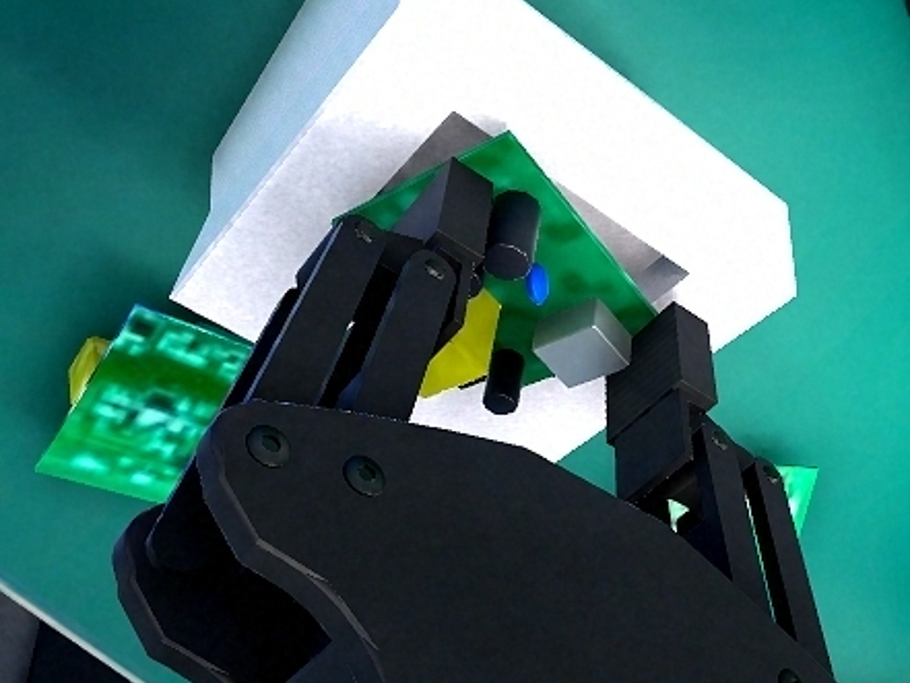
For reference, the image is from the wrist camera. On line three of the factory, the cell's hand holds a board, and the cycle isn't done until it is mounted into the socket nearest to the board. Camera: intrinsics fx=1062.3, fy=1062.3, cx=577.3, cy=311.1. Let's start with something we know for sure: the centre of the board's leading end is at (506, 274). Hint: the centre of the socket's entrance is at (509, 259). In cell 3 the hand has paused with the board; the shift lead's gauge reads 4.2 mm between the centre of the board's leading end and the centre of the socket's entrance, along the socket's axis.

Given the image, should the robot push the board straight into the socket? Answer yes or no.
No. Turn the board 17° counterclockwise, as seen from its back end. Then guide it straight in.

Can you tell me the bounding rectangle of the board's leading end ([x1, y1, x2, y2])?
[331, 128, 671, 389]

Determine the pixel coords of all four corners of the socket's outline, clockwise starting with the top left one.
(453, 109), (691, 273), (554, 378), (329, 246)

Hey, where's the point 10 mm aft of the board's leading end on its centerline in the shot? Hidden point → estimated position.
(498, 317)

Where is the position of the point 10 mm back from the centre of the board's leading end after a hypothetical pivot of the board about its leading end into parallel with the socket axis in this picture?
(499, 317)

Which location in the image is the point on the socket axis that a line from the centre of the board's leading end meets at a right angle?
(506, 276)

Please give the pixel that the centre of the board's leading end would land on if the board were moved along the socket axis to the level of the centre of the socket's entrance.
(509, 257)
